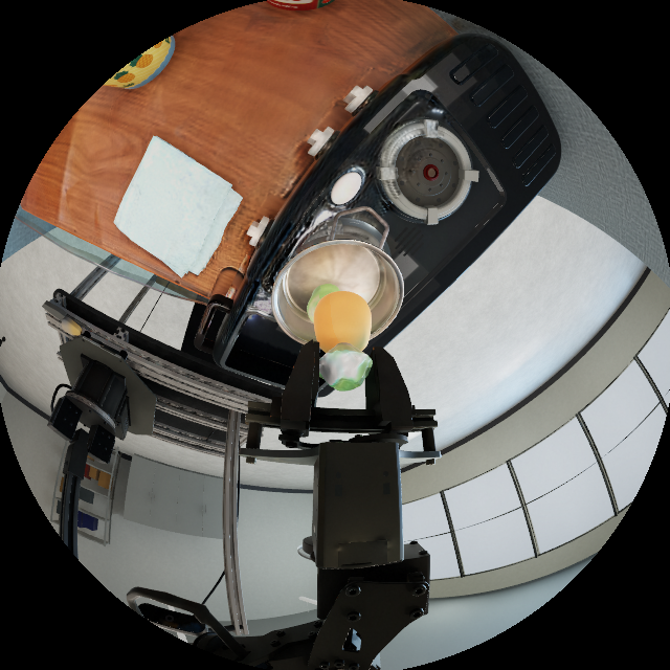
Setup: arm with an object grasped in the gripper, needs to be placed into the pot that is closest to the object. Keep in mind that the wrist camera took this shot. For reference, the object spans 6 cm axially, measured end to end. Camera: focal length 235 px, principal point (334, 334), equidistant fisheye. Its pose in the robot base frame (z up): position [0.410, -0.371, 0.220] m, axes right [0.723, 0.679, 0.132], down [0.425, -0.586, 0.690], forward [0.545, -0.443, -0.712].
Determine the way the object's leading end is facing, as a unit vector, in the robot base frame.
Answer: [0.04, 0.15, -0.99]
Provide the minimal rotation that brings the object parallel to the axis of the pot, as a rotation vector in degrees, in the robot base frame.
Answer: [-9, 2, 0]
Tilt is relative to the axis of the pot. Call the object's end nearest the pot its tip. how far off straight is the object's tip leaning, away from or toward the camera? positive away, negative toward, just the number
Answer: -3°
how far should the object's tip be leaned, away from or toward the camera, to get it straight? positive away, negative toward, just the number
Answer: +3°
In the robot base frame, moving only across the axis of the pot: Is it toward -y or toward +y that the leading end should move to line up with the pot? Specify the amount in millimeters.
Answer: -y, 0.8 mm
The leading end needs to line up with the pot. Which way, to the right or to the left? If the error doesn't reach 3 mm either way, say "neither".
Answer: neither
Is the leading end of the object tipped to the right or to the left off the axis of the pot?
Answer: right
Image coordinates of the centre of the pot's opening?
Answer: (340, 303)
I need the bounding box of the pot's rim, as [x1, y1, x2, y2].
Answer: [275, 243, 401, 347]
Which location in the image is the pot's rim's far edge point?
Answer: (350, 345)
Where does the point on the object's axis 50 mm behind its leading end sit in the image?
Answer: (344, 370)
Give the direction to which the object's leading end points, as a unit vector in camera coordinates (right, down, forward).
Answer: [0.00, -0.75, 0.66]
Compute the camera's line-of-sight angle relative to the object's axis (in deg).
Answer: 43 degrees
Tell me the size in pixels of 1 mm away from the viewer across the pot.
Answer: 1.1
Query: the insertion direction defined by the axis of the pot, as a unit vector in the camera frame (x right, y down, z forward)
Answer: [-0.13, -0.69, 0.71]
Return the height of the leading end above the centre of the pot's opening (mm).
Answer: 9.4 mm
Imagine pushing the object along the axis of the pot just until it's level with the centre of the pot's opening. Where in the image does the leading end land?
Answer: (340, 302)
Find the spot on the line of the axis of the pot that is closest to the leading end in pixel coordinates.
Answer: (342, 311)
